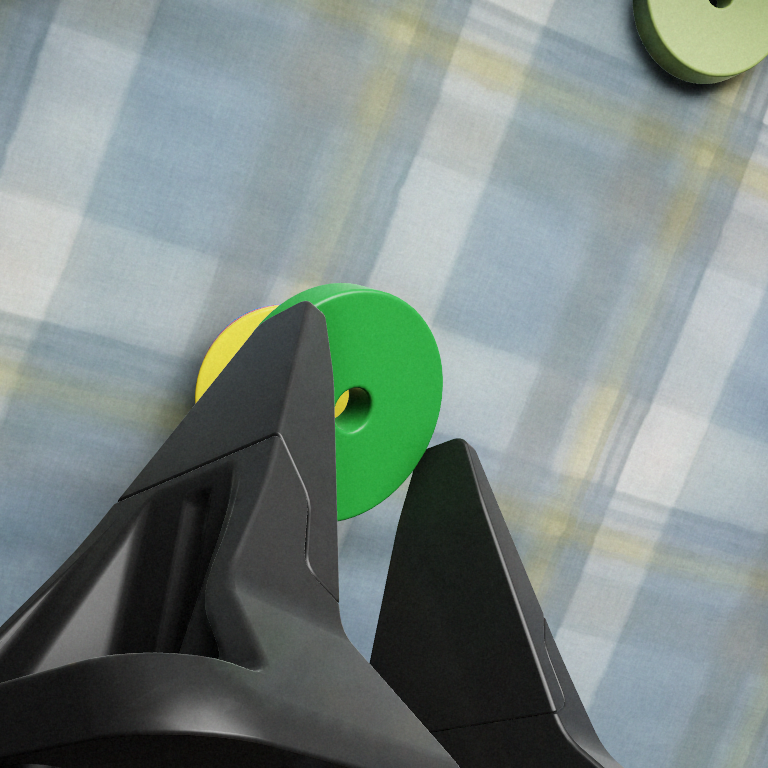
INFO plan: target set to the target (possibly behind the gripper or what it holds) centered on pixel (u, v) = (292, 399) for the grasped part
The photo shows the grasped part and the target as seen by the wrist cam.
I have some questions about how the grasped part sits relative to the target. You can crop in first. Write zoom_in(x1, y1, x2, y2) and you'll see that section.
zoom_in(130, 250, 490, 610)
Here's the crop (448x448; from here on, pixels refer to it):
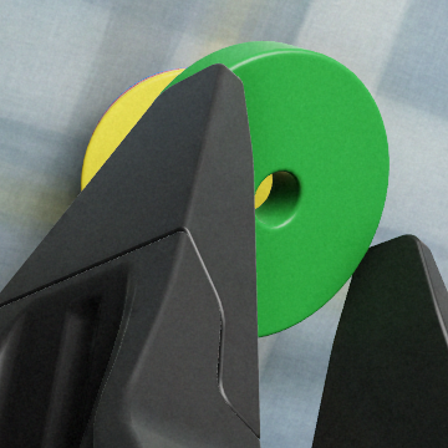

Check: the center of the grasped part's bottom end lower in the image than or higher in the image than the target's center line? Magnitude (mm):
higher, 4.6 mm

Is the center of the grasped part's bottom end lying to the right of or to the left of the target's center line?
right

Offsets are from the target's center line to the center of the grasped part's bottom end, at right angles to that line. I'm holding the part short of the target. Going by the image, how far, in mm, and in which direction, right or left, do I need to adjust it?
4.3 mm, left

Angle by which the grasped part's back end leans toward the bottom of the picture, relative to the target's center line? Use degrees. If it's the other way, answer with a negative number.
10

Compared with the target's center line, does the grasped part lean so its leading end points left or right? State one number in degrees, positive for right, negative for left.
-26

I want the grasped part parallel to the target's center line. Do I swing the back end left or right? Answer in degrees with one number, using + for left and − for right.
26
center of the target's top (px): [201, 186]
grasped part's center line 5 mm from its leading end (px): [267, 194]
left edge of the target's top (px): [79, 189]
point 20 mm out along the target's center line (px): [211, 203]
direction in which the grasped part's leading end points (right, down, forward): [-0.61, -0.26, 0.75]

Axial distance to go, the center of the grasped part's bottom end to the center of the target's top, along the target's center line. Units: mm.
Hard to tell when looking along the axis: roughly 28 to 45 mm. A look from the side would settle it.
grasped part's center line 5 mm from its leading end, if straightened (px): [252, 189]
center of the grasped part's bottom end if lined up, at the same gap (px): [219, 216]
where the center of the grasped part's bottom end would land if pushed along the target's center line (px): [225, 160]
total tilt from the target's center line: 28°
